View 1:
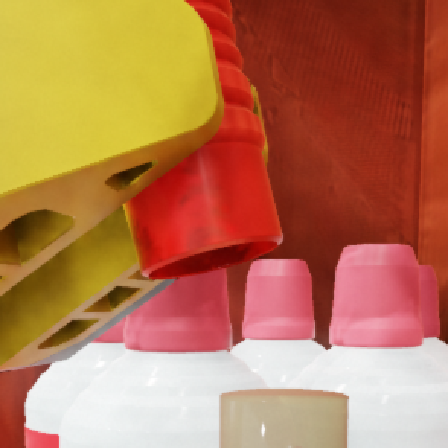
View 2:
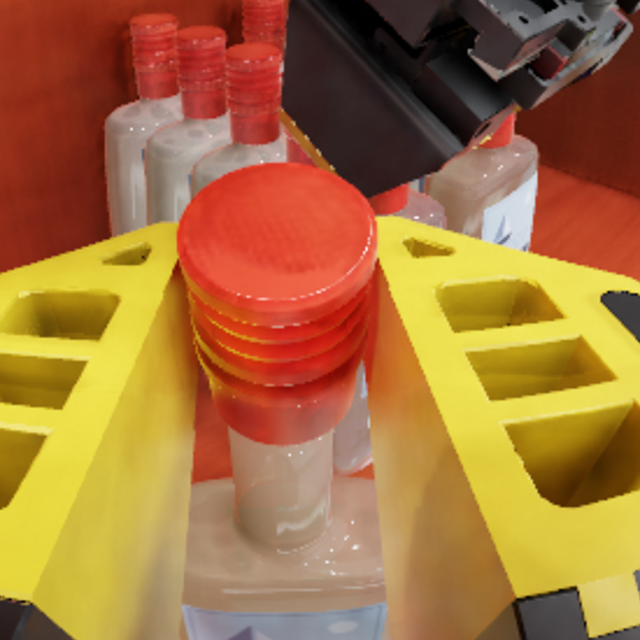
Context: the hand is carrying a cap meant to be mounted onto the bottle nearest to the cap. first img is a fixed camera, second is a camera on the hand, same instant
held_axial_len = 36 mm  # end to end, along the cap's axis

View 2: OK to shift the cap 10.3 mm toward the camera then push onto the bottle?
Not yet. That move goes the wrong way. Swing the cap's top 15.0 degrees away from the camera, pivoting on its leading end. Move the cap 10.3 mm away from the camera. Then guide it straight on.
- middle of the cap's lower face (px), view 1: [213, 261]
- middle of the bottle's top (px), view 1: [283, 395]
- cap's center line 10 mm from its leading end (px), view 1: [196, 192]
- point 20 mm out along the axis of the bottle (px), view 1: [285, 253]
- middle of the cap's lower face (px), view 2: [283, 386]
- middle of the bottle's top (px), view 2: [281, 418]
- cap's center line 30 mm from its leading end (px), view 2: [278, 261]
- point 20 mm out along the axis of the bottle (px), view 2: [278, 336]
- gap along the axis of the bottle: 19.0 mm
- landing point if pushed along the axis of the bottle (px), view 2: [285, 462]
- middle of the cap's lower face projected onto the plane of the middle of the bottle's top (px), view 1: [214, 393]
